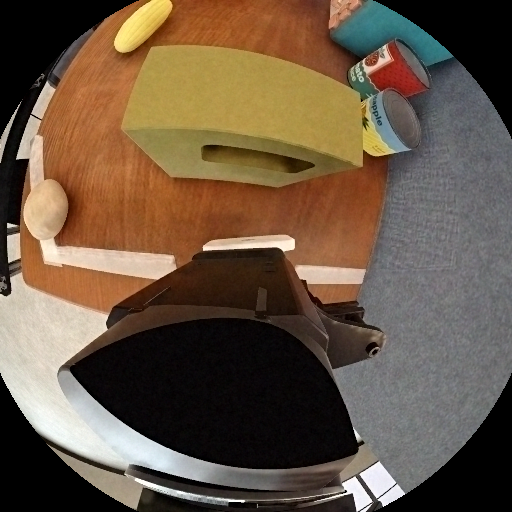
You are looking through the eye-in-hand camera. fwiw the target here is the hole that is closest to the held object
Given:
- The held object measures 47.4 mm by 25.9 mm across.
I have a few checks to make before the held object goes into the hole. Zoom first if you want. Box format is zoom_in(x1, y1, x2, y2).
zoom_in(130, 80, 370, 320)
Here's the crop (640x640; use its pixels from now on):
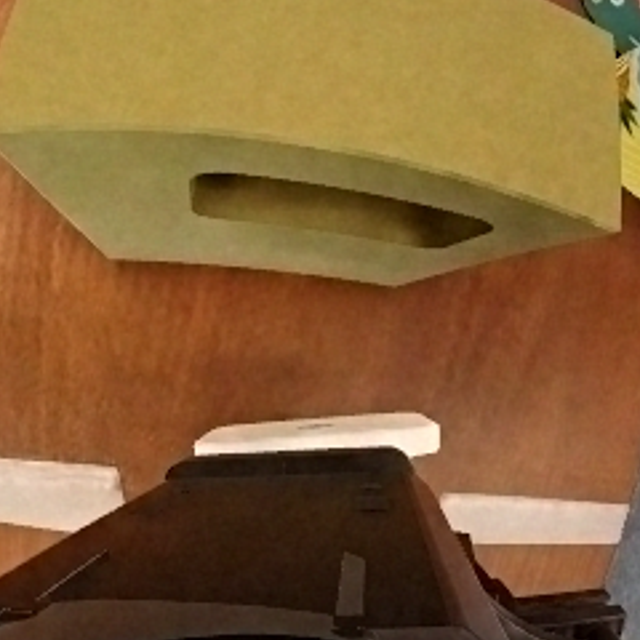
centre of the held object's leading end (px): (315, 425)
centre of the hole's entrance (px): (337, 213)
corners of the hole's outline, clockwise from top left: (188, 169), (507, 226), (435, 251), (191, 217)
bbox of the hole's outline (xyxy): [188, 169, 507, 251]
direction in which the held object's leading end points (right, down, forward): [-0.07, -0.97, -0.22]
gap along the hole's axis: 38 mm
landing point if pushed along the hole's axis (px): (334, 240)
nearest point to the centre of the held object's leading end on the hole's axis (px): (314, 441)

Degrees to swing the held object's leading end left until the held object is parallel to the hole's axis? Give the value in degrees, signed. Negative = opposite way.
-9.7

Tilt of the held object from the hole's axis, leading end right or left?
left

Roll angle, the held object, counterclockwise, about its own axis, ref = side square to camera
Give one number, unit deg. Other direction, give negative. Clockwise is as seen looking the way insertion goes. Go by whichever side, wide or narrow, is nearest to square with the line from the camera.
0.2

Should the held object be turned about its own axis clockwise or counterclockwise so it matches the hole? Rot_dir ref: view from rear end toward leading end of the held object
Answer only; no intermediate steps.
clockwise

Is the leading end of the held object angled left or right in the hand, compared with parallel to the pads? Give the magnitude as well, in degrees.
Unclear from this view: probably between 22.0 deg left and 6.0 deg right. I'd look again from closer, or from another side.

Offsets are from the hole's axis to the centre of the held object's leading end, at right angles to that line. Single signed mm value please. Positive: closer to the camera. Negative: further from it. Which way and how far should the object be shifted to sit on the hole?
20
